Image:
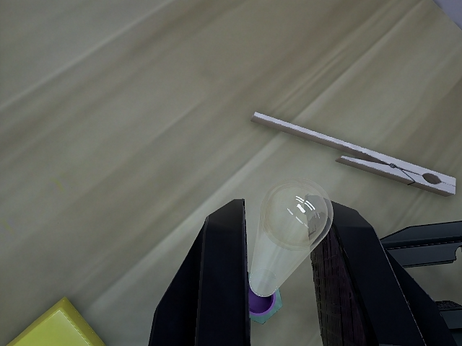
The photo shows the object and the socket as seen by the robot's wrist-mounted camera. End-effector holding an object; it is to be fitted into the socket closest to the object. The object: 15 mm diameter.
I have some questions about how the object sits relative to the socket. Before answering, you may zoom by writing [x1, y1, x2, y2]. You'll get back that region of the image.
[210, 246, 310, 346]
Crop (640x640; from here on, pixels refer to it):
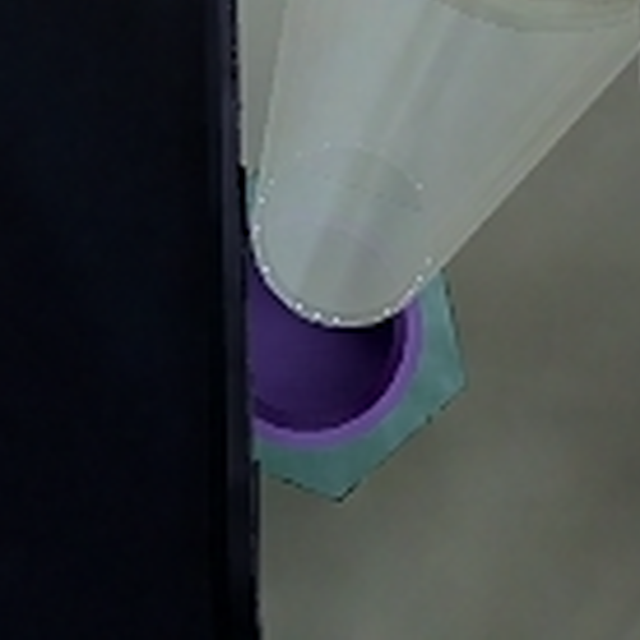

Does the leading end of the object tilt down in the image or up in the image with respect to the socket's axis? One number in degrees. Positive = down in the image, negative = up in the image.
3

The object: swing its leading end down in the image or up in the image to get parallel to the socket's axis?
Up

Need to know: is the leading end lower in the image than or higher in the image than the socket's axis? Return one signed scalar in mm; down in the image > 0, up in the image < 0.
-7.4

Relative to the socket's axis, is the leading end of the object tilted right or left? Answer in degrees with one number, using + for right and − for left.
-2
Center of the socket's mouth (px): [305, 326]
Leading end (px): [344, 230]
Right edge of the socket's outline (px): [407, 326]
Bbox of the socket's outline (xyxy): [204, 222, 406, 431]
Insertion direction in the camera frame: [0.07, 0.28, 0.96]
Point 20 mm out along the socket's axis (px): [304, 327]
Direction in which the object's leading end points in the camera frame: [0.03, 0.34, 0.94]

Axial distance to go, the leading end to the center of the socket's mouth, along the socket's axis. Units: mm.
Unclear from nearly end-on: about 0 to 15 mm. A side view would help.
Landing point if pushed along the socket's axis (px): [344, 231]
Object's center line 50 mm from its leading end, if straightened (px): [353, 206]
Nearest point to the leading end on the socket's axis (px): [305, 326]
